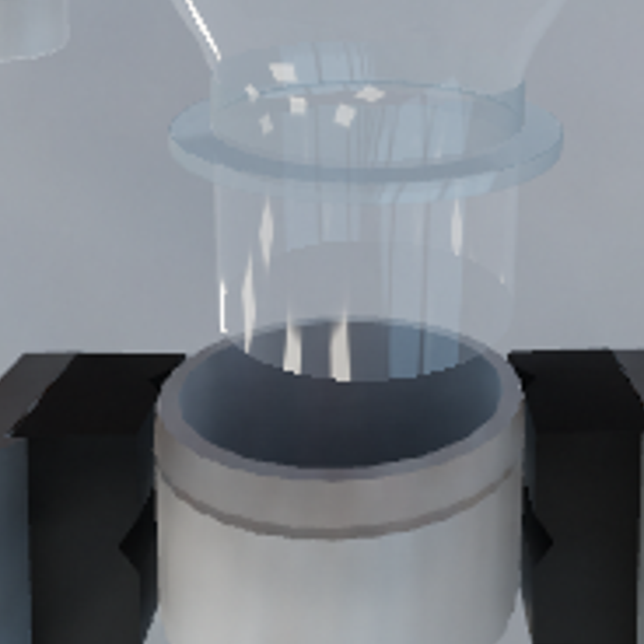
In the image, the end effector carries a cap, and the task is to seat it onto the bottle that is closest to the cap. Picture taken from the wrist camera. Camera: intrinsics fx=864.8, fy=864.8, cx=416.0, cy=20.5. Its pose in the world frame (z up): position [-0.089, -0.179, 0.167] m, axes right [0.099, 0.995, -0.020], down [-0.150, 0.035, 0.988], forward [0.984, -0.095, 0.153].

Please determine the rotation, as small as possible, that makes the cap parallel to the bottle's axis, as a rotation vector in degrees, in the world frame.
[1, 7, 0]
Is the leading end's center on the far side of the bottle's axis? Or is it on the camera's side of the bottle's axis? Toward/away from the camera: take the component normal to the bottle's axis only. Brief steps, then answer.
Leading end at (343, 381), bottle at (369, 141)
Gap along the axis ≈ 20.5 mm
Pushed straight on, it lands at (344, 153)
Its miss has a component of 11.2 px towards the camera
Scale that way ≈ 3.52 px/mm
Offset = 11.2 / 3.52 = 3.2 mm
So: camera's side
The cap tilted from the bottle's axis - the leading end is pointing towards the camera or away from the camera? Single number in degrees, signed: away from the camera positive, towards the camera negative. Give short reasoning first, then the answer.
Leading end at (343, 381)
10 mm back along its center line: (342, 495)
If it were straight, that would be at (342, 486)
The difference has a component of 9.8 px towards the camera
At about 7.9 px/mm, that's 9.8 / 7.9 = 1.2 mm
Its back end leans asin(1.2 / 10) = 7° that way, so its leading end points away from the camera
So: 7
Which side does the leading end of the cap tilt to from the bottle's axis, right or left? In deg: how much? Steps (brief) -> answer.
Leading end at (343, 381)
10 mm back along its center line: (342, 495)
If it were straight, that would be at (342, 486)
The difference has a component of 0.4 px right
At about 11.49 px/mm, that's 0.4 / 11.49 = 0.0 mm
Its back end leans asin(0.0 / 10) = 0° that way
So: 0°
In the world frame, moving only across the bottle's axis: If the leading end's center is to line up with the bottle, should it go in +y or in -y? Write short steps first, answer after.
Move right ≈ 2.0 mm, along [0.16, 0.99, 0.00]
Move away from the camera ≈ 3.2 mm, along [0.99, -0.16, 0.00]
y: 2.0 × 0.99 + 3.2 × -0.16 = 1.5 mm
So: +y
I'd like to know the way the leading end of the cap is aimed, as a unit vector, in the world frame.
[0.12, -0.02, -0.99]
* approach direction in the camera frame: [0.02, -0.99, -0.15]
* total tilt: 7°
